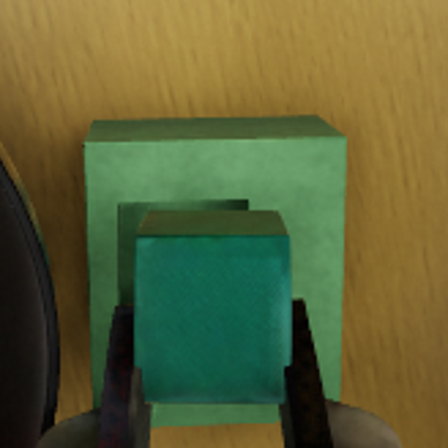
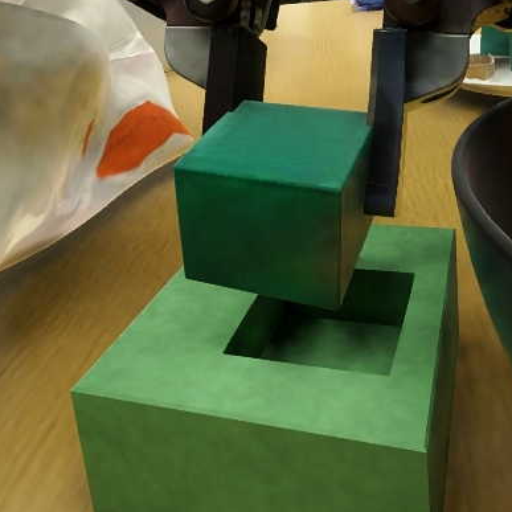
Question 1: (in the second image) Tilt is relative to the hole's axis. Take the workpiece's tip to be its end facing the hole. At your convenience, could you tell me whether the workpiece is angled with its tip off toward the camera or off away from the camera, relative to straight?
Away

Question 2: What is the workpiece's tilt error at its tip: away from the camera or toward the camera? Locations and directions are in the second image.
The tip is off by 7° away from the camera.

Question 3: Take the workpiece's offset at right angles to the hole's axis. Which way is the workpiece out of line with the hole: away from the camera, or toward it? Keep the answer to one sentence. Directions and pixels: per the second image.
It is out of line toward the camera.

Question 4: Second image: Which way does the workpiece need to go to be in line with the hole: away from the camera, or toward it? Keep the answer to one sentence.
It needs to go away from the camera.

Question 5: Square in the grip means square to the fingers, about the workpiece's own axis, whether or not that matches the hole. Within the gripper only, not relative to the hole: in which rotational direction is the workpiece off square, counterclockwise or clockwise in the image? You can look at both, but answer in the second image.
Clockwise

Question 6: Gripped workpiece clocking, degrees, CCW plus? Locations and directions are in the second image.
-3°

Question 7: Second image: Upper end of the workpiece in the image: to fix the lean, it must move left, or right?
left

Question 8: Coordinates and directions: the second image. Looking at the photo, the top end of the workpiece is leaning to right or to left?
right

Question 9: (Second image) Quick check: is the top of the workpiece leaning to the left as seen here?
No.

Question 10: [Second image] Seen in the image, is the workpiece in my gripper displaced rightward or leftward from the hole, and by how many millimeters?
Leftward, 7 mm

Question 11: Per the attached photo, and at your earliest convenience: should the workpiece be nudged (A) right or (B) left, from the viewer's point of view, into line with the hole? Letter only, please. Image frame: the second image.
A

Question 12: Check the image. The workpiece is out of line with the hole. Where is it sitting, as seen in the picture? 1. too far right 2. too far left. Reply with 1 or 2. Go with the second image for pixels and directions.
2
